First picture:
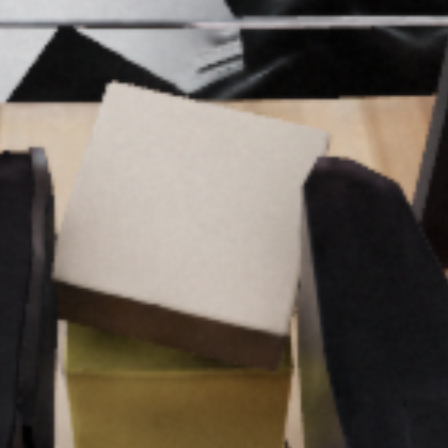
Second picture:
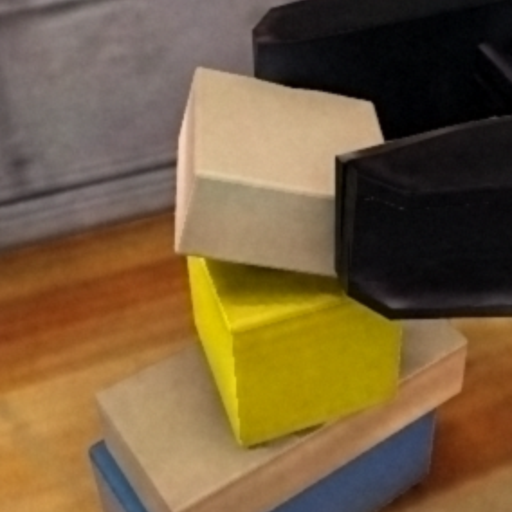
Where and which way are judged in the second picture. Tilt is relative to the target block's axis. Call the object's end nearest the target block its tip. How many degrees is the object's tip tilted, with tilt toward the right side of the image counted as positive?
-16°
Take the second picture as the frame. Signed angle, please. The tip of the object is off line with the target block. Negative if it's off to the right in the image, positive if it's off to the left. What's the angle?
16°
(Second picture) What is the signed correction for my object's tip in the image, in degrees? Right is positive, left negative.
16°
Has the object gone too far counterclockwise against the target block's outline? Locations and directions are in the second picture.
No
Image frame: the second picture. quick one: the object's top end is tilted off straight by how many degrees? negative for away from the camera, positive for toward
-5°
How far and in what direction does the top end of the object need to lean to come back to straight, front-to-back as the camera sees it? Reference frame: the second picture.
5° toward the camera
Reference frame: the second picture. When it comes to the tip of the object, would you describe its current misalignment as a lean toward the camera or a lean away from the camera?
Toward
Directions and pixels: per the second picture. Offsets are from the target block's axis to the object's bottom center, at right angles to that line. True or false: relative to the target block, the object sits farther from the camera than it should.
True
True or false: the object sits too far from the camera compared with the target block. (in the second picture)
True
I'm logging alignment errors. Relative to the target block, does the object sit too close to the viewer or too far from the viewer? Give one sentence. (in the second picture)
It sits too far from the viewer.
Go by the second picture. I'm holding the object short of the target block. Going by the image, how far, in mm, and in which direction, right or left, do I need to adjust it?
3 mm, right
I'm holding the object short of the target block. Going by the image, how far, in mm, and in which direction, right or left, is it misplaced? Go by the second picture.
3 mm, left
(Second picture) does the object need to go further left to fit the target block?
no
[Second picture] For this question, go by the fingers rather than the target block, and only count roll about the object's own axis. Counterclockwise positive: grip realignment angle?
+14°
